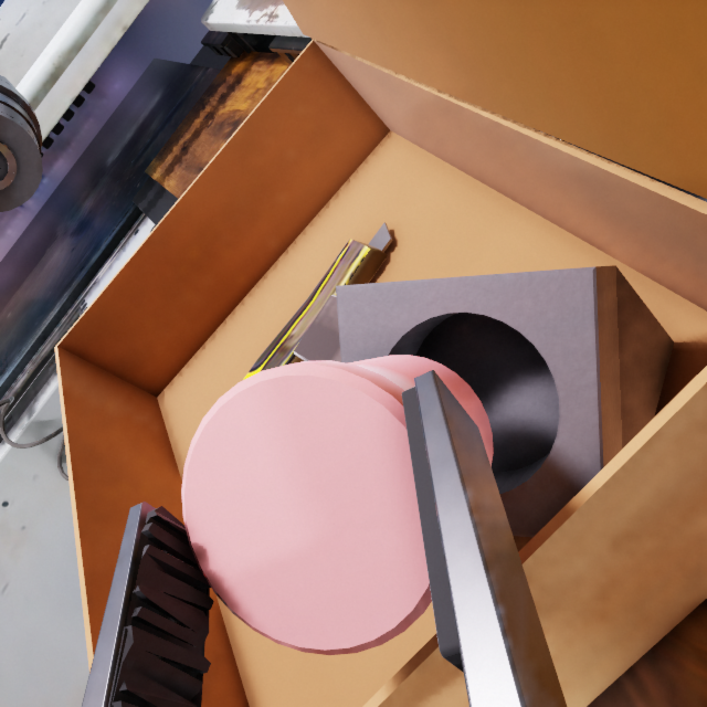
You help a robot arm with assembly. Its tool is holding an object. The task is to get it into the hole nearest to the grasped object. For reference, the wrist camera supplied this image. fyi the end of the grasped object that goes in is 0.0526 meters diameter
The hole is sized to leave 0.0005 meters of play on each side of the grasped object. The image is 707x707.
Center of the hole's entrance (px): (462, 406)
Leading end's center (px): (403, 443)
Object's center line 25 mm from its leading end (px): (378, 461)
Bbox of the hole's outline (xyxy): [376, 312, 559, 497]
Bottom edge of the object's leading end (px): (401, 529)
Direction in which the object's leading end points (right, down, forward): [0.33, -0.07, 0.94]
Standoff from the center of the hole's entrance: 5 mm
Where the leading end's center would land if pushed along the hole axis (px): (409, 439)
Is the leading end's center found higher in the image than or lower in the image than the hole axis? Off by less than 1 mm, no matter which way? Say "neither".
Lower
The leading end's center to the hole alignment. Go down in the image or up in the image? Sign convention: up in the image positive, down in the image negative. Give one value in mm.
12
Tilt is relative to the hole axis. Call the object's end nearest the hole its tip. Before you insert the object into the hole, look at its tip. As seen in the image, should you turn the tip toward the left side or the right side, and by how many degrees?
The right side, 6 degrees
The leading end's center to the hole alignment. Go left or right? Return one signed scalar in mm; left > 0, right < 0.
-16
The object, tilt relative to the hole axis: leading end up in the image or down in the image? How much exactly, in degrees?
3 degrees down
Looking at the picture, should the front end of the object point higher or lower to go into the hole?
higher
